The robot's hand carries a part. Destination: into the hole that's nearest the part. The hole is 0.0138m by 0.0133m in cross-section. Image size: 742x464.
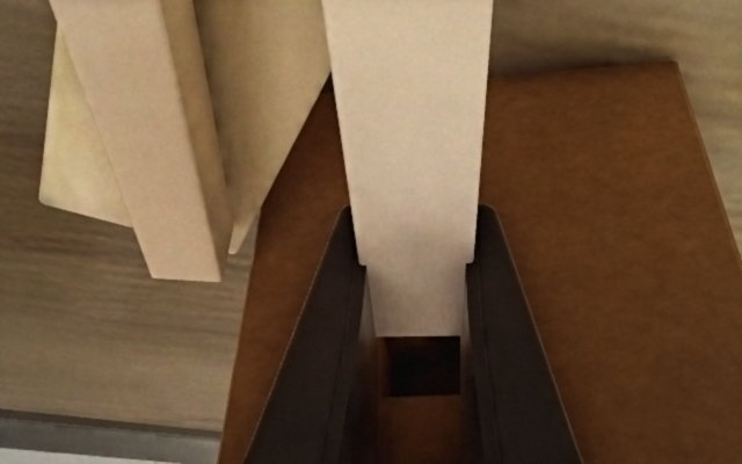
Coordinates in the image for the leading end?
(418, 297)

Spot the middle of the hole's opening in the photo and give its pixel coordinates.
(424, 346)

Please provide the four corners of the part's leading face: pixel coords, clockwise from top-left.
(372, 261), (464, 259), (468, 337), (369, 338)

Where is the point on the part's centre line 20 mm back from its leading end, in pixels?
(414, 171)

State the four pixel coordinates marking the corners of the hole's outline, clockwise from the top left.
(372, 303), (477, 298), (482, 394), (368, 397)

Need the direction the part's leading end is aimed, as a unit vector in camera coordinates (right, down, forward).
[0.07, 0.61, 0.79]

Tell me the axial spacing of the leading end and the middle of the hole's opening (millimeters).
14.6

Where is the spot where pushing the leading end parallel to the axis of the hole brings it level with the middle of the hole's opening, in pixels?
(431, 359)

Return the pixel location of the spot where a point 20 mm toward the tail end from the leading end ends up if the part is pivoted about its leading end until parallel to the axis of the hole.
(393, 174)

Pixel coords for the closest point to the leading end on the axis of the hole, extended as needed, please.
(411, 283)

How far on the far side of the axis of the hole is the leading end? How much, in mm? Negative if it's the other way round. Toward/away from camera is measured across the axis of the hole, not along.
-1.9

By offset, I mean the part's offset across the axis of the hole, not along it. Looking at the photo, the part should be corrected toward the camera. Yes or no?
No

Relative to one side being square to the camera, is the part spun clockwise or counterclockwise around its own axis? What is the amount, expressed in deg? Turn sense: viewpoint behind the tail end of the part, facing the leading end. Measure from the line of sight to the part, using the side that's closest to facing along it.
1° clockwise

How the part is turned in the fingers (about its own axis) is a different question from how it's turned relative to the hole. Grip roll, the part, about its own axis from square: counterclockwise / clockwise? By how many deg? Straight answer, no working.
1° counterclockwise

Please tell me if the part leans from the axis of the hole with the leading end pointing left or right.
Left

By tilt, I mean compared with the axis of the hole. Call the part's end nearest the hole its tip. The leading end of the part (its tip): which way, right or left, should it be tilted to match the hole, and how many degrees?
Right, 5°
